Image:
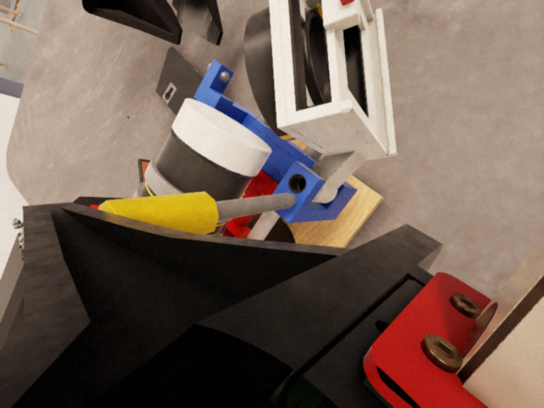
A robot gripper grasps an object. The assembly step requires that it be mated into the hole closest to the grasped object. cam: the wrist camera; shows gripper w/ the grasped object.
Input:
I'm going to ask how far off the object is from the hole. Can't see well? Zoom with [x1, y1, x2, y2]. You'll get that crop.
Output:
[240, 140, 340, 240]
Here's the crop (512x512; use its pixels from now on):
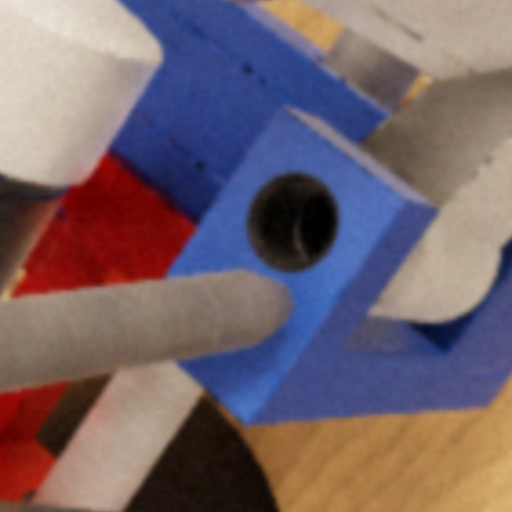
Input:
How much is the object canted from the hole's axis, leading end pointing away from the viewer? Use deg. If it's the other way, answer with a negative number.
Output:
-11
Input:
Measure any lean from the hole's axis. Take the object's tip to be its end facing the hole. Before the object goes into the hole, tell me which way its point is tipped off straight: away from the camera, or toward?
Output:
Toward
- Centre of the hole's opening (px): x=292, y=222
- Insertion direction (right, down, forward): [0.49, 0.02, 0.87]
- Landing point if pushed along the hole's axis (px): x=283, y=303
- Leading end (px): x=276, y=303
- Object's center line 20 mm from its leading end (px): x=131, y=325
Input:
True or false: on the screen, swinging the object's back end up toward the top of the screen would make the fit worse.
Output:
False
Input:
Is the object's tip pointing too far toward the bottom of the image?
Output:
No
